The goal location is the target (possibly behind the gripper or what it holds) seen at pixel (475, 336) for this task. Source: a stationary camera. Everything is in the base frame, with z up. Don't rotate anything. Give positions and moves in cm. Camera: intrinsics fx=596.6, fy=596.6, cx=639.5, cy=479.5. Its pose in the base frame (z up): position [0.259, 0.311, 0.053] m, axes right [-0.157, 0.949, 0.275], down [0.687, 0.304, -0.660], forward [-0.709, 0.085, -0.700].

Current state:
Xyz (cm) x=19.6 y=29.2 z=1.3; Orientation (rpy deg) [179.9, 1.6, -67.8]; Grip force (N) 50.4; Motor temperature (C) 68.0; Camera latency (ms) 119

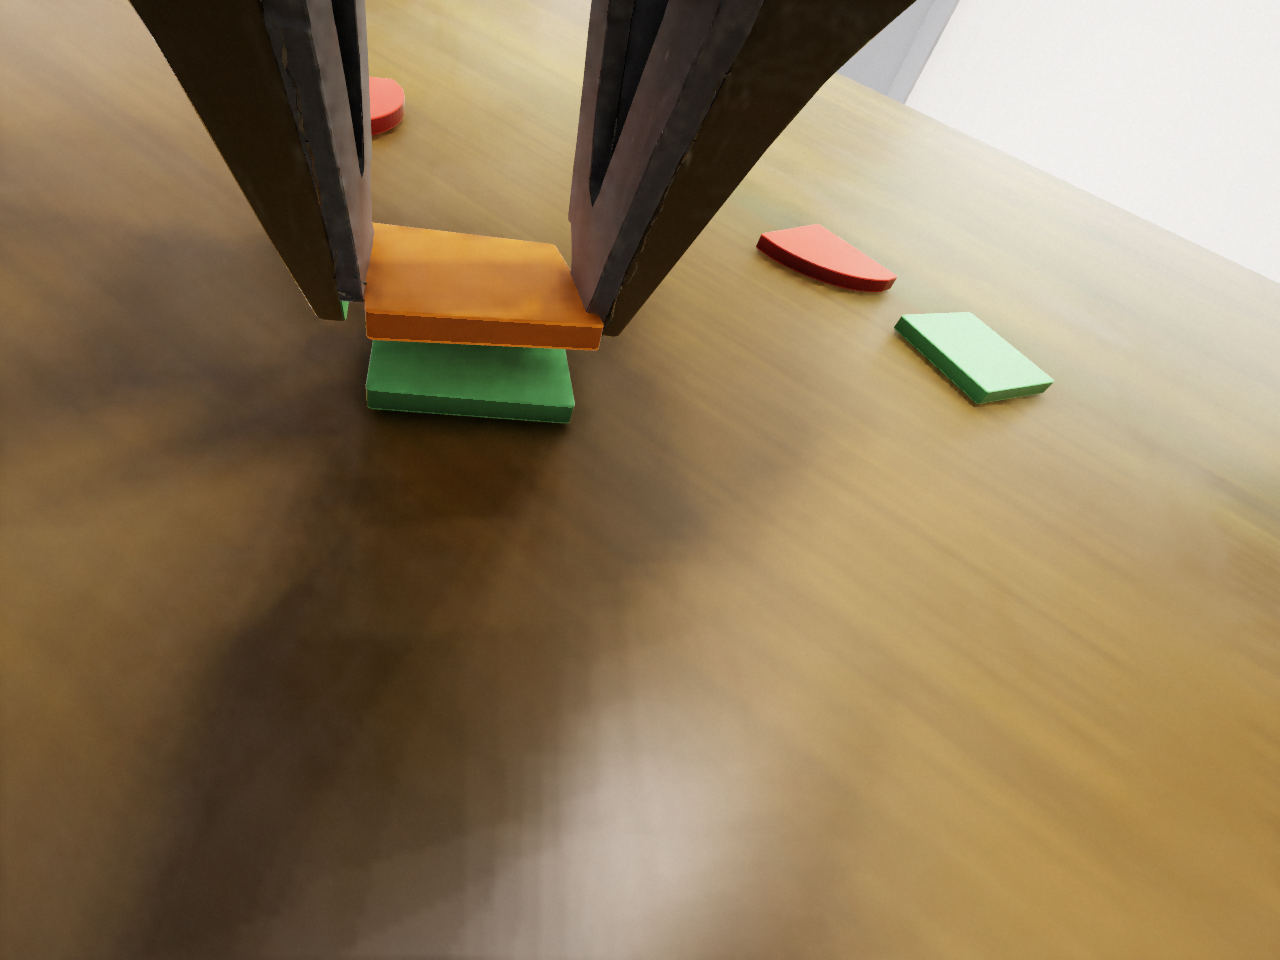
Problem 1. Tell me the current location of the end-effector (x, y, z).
x=19.6 y=29.2 z=1.3
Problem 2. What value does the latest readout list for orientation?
[179.9, 1.6, -67.8]
